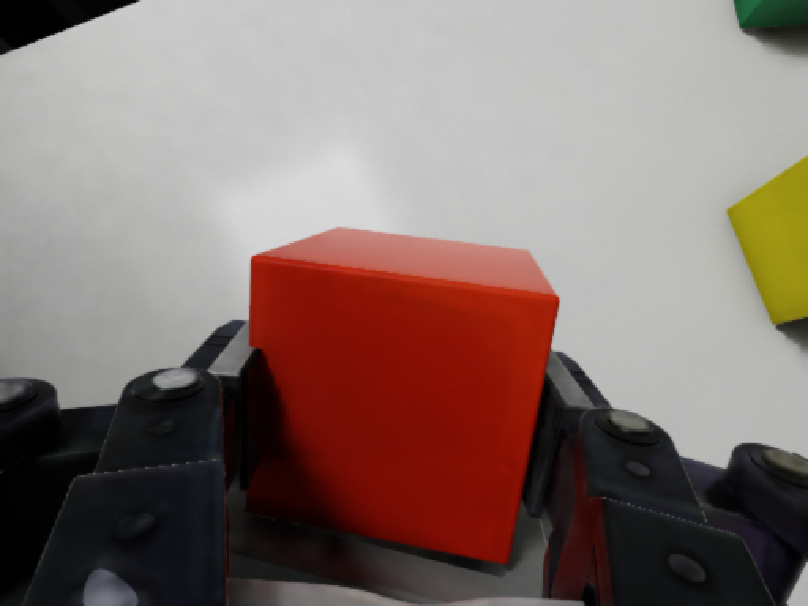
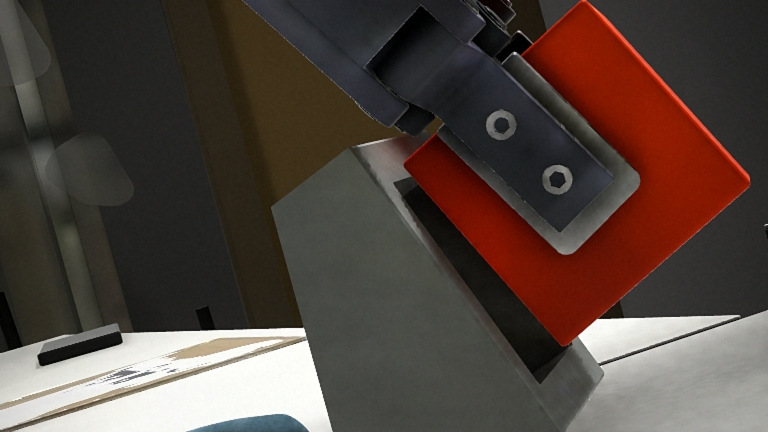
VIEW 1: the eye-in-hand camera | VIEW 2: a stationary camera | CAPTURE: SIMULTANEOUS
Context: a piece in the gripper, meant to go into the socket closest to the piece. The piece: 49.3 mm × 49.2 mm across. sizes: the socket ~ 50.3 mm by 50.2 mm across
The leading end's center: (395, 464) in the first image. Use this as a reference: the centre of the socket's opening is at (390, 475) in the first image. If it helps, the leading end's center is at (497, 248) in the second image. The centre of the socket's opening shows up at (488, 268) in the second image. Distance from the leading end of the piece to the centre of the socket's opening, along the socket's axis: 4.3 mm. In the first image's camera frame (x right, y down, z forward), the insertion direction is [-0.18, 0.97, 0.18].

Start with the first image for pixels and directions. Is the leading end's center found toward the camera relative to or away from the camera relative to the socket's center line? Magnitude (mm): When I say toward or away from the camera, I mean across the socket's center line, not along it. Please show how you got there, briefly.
The first image: leading end at (395, 464), socket at (390, 475)
The second image: leading end at (497, 248), socket at (488, 268)
Let g be the gap along the axis, d the offset away from the first image's camera, and s the offset to the right in the first image
s ≈ 0.5 mm
In the first image it looks 2.7 mm out along the axis: 0.87 g + 0.49 d = 2.7
In the second image it looks -2.1 mm across the axis (down is positive): 1.0 d + 0.05 s = -2.1
Solving: g = 4.3 mm, d = -2.1 mm
Final answer: 2.1 mm toward
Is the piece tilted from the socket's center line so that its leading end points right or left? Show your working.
Leading end at (395, 464)
30 mm back along its center line: (408, 341)
If it were straight, that would be at (419, 339)
The difference has a component of 9.6 px left
At about 4.64 px/mm, that's 9.6 / 4.64 = 2.1 mm
Its back end leans asin(2.1 / 30) = 4° that way, so its leading end points right
Final answer: right
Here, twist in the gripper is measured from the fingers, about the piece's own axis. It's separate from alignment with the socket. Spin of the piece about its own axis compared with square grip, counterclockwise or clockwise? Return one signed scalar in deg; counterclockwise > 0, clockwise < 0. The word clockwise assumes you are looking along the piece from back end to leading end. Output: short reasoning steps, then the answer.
Across its leading end, its midline runs from (292, 445) to (503, 484)
Square in the fingers, that would run from (287, 455) to (501, 472)
So it's rolled about 10° clockwise
Final answer: -10
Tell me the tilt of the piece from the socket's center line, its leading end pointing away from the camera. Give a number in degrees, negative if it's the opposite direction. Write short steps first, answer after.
If it were straight, the piece would be seen about 62° from end-on
It's seen about 56° from end-on
Its back end leans 62 - 56 = 6° toward the camera, so its leading end points away from the camera
Final answer: 6
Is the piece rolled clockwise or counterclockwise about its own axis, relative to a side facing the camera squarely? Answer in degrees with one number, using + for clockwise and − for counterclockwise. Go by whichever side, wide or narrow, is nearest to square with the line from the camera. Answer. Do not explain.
6
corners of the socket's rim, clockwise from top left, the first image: (320, 412), (492, 451), (505, 578), (241, 511)
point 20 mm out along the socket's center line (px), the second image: (562, 213)
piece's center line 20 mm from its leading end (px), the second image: (567, 186)
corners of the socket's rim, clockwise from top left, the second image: (392, 182), (442, 165), (573, 344), (539, 385)
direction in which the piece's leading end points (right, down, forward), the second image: [-0.73, 0.66, 0.17]
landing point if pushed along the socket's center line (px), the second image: (481, 260)
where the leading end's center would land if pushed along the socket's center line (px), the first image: (392, 481)
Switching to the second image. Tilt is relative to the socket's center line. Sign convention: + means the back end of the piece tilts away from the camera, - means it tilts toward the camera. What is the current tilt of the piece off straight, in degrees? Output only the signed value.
+4
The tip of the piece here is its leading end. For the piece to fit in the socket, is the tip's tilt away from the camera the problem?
No
